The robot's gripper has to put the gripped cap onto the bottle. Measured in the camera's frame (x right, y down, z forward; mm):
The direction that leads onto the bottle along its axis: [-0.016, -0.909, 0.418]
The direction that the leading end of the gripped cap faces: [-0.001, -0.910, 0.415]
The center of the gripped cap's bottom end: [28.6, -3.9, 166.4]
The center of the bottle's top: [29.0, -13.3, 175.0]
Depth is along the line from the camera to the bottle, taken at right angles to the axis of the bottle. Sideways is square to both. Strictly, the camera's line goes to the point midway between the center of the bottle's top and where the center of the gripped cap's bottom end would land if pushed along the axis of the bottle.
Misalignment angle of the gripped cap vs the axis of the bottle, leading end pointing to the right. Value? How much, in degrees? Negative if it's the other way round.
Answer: 0.9
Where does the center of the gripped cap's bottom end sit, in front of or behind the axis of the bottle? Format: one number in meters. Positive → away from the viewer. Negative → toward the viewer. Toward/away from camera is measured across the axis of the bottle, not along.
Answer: -0.0039
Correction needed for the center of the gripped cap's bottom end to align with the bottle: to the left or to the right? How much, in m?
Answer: 0.0002 m left
